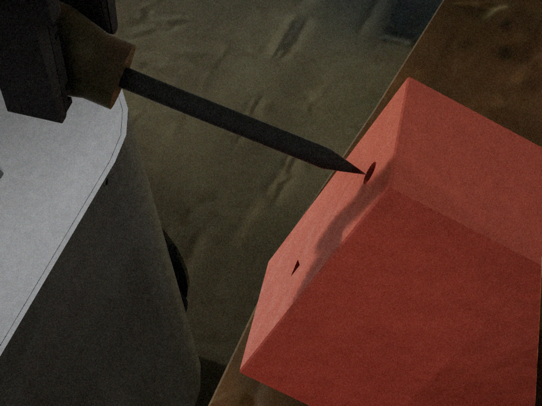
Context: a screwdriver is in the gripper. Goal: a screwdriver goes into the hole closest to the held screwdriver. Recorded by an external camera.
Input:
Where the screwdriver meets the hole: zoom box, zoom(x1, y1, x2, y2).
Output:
zoom(250, 100, 380, 230)
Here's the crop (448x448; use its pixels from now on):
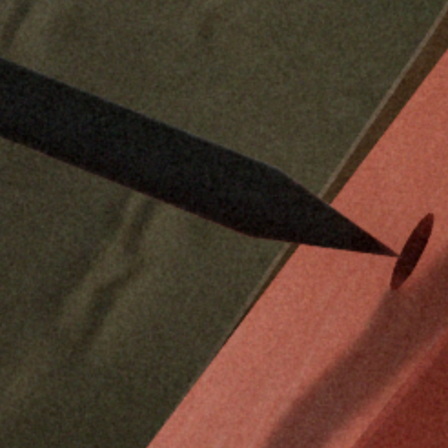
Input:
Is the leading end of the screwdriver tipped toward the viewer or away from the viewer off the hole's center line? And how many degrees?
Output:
toward, 8°
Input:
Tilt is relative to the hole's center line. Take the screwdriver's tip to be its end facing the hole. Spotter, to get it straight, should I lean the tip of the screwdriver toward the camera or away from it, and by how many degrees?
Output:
Away from the camera, 8°
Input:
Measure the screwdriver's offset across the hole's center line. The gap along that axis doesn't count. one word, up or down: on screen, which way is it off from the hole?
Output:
down
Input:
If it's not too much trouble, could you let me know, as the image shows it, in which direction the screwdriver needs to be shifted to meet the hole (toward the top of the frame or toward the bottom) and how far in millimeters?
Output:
Toward the top of the frame, 1 mm
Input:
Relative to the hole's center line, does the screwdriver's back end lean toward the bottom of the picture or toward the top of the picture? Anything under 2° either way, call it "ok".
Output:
down
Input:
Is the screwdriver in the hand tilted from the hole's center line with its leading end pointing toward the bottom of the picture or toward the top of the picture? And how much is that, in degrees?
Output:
up, 6°
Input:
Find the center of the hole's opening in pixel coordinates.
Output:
(412, 251)
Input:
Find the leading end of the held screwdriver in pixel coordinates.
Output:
(404, 258)
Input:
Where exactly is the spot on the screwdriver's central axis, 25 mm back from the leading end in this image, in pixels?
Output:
(110, 142)
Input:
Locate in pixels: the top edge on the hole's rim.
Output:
(432, 212)
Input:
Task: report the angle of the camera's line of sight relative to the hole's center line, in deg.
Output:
77°
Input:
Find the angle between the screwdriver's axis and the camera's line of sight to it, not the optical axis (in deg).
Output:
85°
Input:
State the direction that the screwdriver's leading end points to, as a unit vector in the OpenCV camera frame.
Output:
[0.93, 0.37, 0.03]
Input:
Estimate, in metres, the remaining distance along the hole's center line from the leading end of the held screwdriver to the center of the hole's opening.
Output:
0.000 m
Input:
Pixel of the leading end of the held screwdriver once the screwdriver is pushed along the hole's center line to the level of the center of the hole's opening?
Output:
(408, 260)
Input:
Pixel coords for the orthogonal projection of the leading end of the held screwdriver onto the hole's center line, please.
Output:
(408, 249)
